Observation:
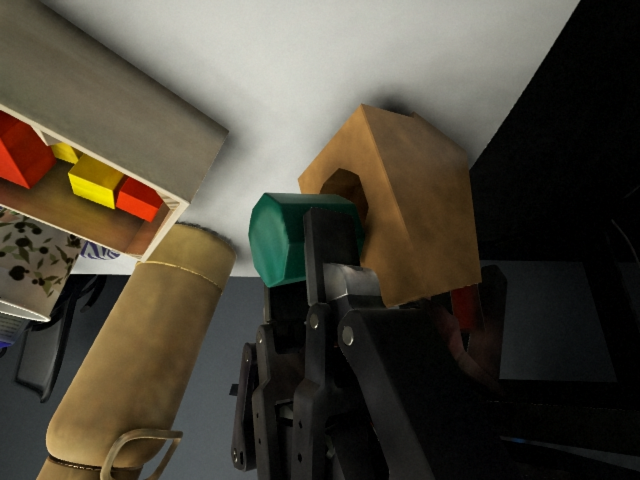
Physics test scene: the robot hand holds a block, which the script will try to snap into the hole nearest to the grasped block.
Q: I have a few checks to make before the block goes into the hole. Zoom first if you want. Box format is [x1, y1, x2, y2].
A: [220, 130, 430, 340]
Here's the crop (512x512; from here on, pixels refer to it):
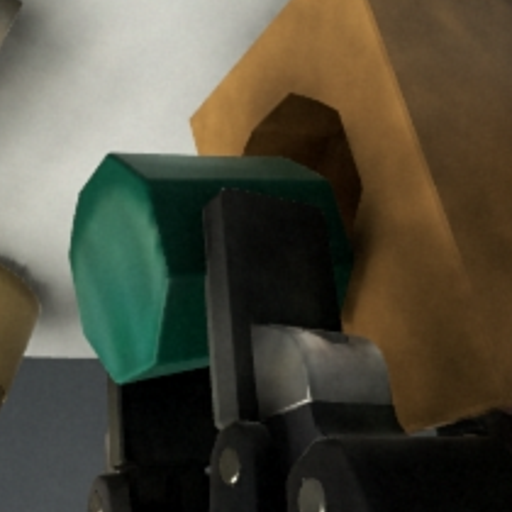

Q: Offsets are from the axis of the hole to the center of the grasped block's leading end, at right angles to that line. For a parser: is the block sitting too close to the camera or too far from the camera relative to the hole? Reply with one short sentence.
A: It is too close to the camera.
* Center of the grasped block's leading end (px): (288,256)
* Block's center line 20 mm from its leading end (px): (207,262)
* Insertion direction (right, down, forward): [0.83, -0.05, 0.56]
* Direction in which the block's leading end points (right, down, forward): [0.82, -0.06, 0.57]
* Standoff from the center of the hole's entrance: 3.3 mm
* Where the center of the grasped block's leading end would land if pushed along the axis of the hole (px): (300,256)
